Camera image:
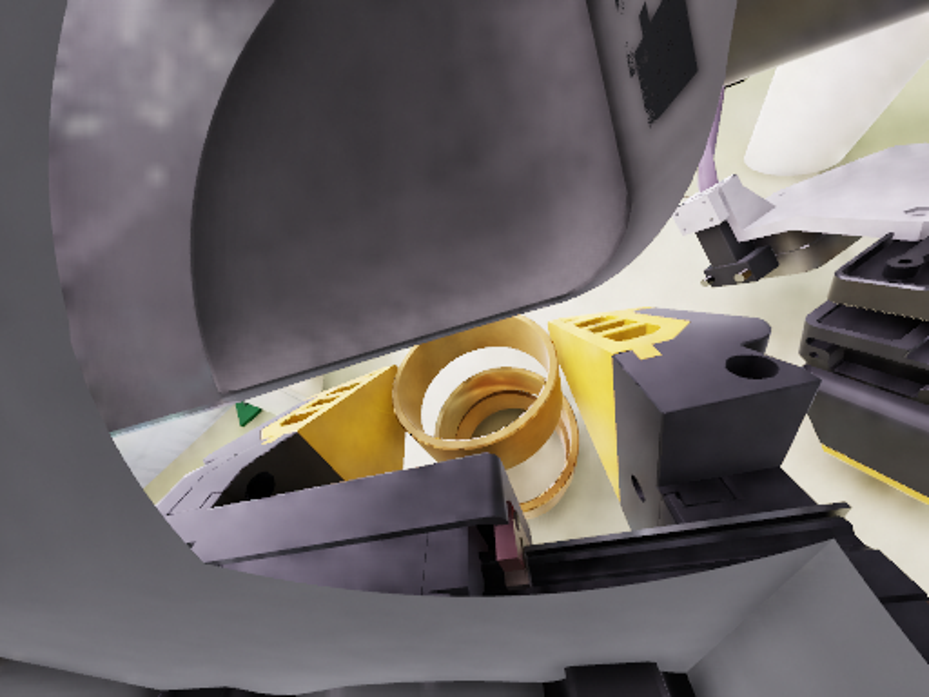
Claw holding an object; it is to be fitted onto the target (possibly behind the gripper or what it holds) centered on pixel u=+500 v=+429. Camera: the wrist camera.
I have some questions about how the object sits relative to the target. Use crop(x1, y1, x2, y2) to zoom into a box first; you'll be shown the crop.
crop(300, 260, 630, 590)
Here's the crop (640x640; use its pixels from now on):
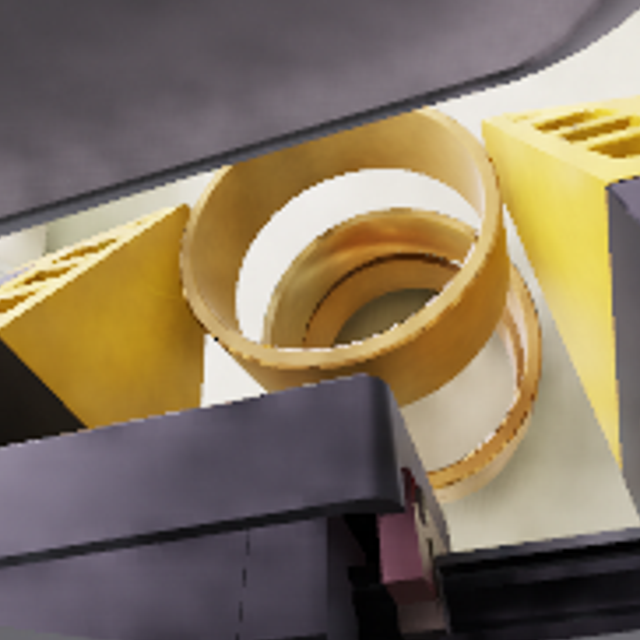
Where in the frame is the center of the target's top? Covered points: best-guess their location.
(389, 329)
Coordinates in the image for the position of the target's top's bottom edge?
(402, 495)
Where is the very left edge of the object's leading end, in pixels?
(227, 285)
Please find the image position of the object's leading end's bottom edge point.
(356, 417)
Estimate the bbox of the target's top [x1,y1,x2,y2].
[259, 205, 543, 492]
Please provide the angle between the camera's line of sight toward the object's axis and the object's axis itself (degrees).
36°
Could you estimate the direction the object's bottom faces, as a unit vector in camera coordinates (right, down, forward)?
[0.31, 0.66, 0.68]
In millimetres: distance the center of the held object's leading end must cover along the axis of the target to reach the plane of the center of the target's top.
13 mm
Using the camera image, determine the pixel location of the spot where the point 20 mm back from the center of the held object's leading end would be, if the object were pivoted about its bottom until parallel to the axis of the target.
(334, 230)
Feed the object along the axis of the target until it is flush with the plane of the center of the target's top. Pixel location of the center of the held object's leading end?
(369, 287)
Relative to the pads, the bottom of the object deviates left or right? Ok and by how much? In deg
0°
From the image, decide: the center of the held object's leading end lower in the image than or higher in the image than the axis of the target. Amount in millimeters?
Higher, 11 mm
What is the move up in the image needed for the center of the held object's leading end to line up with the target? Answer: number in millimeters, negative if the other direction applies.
-11
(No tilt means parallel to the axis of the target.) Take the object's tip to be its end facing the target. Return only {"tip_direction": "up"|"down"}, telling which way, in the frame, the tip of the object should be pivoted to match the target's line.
{"tip_direction": "up"}
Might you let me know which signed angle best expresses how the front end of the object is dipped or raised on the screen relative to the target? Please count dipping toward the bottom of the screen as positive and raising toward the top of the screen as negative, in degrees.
+10°
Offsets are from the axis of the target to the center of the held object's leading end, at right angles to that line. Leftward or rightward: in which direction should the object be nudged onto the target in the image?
Rightward
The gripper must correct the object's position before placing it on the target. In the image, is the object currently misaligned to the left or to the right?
To the left
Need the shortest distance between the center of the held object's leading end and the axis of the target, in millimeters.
12 mm
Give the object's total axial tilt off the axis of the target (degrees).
10°
